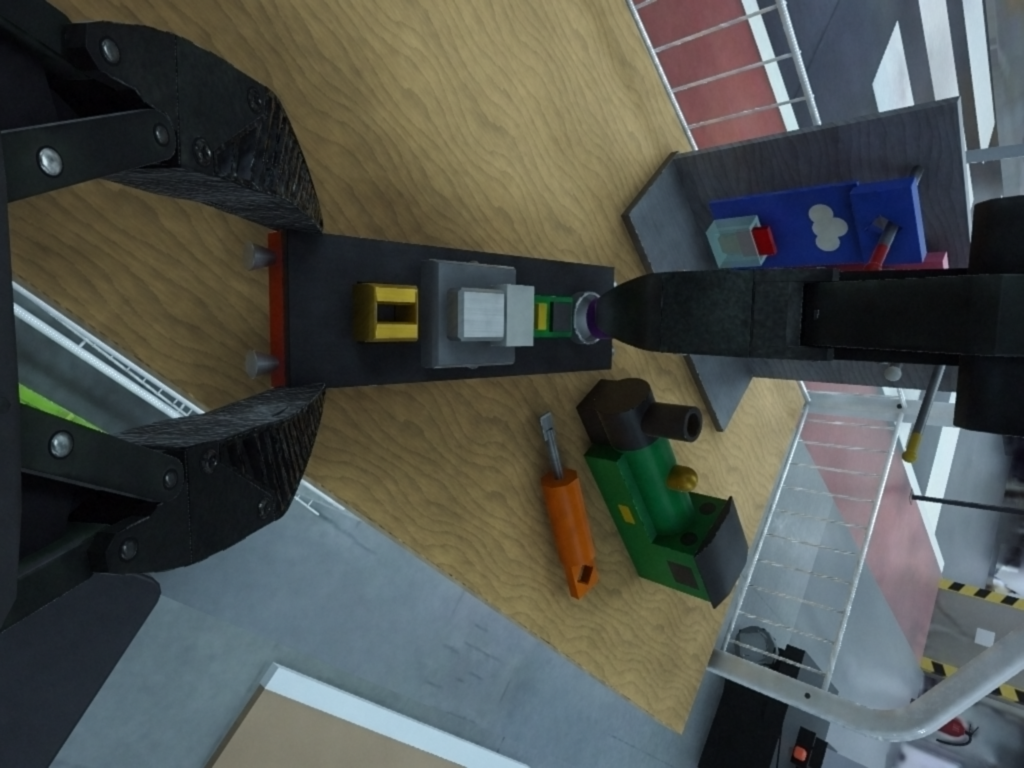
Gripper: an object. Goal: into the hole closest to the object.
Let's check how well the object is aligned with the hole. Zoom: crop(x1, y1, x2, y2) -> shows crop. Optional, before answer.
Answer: crop(540, 250, 640, 350)
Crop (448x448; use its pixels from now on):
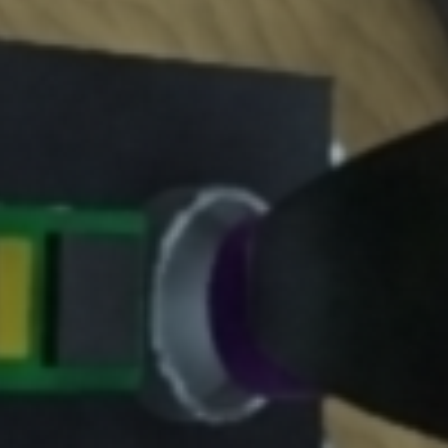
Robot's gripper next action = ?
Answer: Tilt the object's tail end 2 degrees toward the bottom of the picture, pivoting on its leading end. Then slide it straight in.
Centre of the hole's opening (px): (228,304)
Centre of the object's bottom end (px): (260,305)
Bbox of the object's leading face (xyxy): [202, 212, 316, 398]
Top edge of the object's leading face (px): (259,212)
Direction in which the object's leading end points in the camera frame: [-0.70, -0.04, 0.71]
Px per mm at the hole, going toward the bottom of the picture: 10.3
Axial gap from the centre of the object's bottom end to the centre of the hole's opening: 3.8 mm
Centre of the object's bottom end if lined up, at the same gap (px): (259,305)
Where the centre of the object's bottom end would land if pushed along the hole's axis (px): (229,305)
